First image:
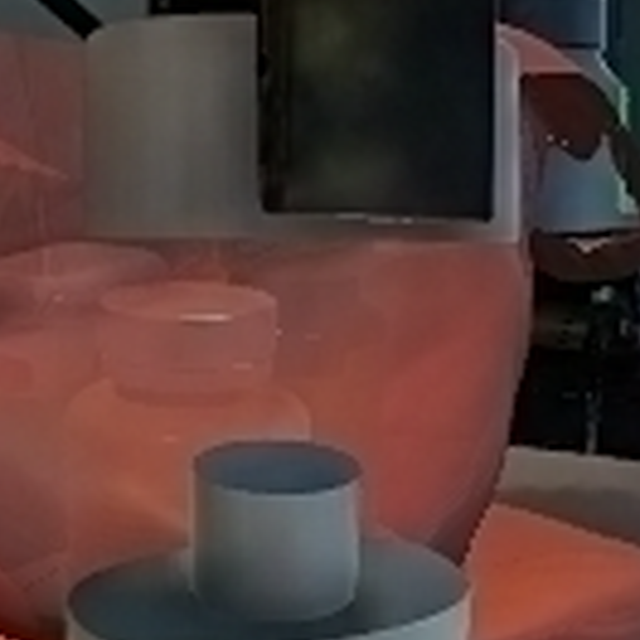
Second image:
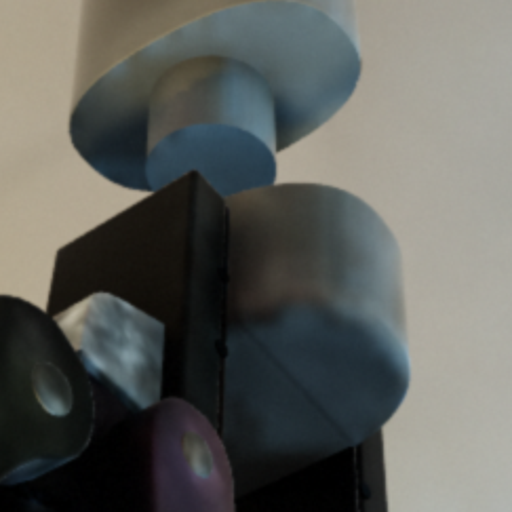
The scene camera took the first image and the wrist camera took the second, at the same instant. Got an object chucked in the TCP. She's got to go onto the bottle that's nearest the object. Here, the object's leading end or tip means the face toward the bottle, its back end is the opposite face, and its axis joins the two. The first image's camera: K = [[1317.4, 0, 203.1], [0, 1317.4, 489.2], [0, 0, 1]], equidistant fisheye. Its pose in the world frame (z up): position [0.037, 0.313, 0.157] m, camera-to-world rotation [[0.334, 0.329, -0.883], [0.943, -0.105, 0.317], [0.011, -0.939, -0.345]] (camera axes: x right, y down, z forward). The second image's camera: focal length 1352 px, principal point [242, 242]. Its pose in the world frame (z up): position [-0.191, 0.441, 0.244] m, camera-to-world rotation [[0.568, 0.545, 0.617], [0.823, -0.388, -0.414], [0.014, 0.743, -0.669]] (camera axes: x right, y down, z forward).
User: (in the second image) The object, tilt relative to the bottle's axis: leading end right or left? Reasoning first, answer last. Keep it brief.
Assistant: Leading end at [227, 297]
10 mm back along its center line: [224, 354]
If it were straight, that would be at [228, 361]
The difference has a component of 4.3 px left
At about 8.38 px/mm, that's 4.3 / 8.38 = 0.5 mm
Its back end leans asin(0.5 / 10) = 3° that way, so its leading end points right
Answer: right
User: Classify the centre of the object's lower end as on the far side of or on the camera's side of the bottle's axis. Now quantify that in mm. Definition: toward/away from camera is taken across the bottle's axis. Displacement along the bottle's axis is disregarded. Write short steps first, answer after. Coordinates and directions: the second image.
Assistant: The second image: leading end at [227, 297], bottle at [211, 171]
The first image: leading end at [307, 237], bottle at [276, 465]
Let g be the gap along the axis, d the offset away from the second image's camera, and s the offset to the right in the second image
s ≈ 2.1 mm
In the second image it looks 15.6 mm out along the axis: 0.71 g + 0.71 d - 0.01 s = 15.6
In the first image it looks 23.2 mm out along the axis: 0.95 g - 0.32 d - 0.07 s = 23.2
Solving: g = 23.9 mm, d = -1.9 mm
Answer: 1.9 mm to the camera's side
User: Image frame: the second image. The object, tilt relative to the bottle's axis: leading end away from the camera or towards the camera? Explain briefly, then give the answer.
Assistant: If it were straight, the object would be seen about 50° from end-on
It's seen about 42° from end-on
Its back end leans 50 - 42 = 8° towards the camera, so its leading end points away from the camera
Answer: away
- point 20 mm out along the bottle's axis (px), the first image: [282, 278]
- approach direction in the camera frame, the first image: [-0.01, 0.94, 0.35]
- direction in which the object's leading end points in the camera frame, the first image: [0.00, 0.98, 0.20]
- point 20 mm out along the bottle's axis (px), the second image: [211, 282]
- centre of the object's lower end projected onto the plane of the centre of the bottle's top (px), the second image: [226, 161]
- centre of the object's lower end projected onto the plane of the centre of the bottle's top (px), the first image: [300, 461]
